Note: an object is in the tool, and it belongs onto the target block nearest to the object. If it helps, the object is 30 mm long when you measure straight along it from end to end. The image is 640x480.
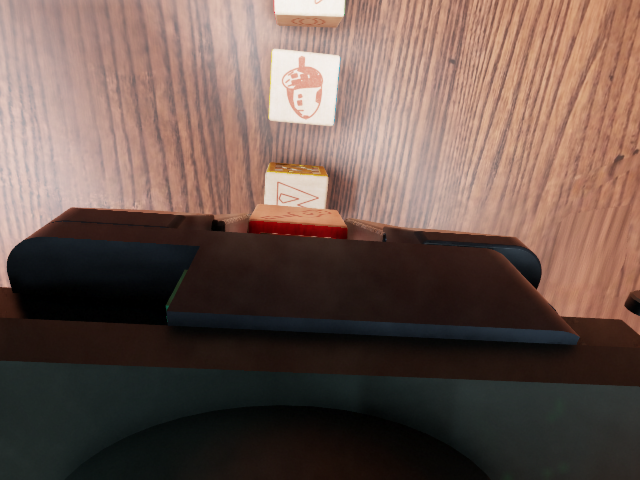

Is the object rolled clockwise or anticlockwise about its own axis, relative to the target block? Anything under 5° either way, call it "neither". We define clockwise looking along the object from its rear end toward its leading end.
neither

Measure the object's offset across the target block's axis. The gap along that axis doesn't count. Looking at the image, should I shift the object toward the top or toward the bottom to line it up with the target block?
Shift it toward the top of the image.

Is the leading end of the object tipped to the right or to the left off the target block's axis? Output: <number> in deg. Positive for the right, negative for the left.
-0.2

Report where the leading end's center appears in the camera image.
(294, 245)

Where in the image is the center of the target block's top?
(295, 204)

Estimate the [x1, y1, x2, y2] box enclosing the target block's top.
[262, 170, 329, 236]

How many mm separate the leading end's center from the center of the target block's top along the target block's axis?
Can't tell exactly when looking along the axis: probably 45 to 66 mm. A side view would help.

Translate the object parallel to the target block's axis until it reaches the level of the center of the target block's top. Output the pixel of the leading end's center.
(294, 211)

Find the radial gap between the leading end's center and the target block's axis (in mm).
3.7
